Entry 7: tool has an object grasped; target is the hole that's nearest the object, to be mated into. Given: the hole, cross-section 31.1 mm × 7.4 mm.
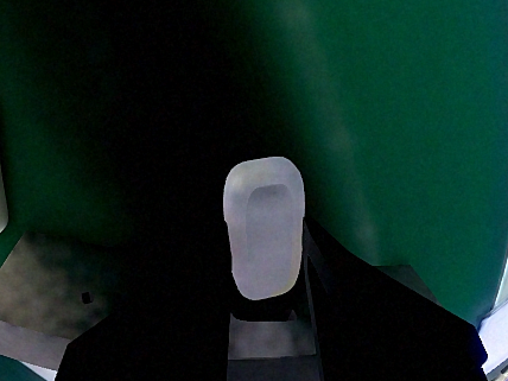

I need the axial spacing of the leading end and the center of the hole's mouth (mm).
7.6 mm
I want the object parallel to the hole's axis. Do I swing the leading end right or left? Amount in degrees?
left, 12 degrees
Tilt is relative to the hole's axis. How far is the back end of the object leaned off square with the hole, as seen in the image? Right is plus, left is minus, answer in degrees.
-12°
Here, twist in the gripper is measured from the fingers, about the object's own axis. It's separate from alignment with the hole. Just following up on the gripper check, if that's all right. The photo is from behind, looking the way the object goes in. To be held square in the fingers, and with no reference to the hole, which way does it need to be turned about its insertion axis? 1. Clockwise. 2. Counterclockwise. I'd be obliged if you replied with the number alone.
1
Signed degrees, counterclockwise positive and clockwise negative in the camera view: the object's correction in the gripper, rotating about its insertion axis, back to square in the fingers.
-13°
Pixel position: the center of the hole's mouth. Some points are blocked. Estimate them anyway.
(265, 315)
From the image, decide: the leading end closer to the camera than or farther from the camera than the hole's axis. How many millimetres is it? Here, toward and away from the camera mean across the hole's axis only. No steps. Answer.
farther, 5.6 mm
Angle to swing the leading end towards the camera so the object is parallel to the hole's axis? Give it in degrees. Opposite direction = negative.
12
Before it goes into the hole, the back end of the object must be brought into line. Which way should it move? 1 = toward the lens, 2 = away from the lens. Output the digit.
2
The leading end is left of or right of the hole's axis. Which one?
left
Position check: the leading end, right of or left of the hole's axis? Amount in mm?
left, 2.1 mm
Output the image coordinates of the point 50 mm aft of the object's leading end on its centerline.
(266, 209)
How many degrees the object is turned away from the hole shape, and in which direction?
5° counterclockwise
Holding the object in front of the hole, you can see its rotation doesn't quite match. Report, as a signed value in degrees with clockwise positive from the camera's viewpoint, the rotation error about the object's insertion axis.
-5 degrees
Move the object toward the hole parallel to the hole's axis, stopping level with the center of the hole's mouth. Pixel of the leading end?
(263, 305)
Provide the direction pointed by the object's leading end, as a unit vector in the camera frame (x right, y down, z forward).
[0.03, 0.87, 0.49]
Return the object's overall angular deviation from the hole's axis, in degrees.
17 degrees
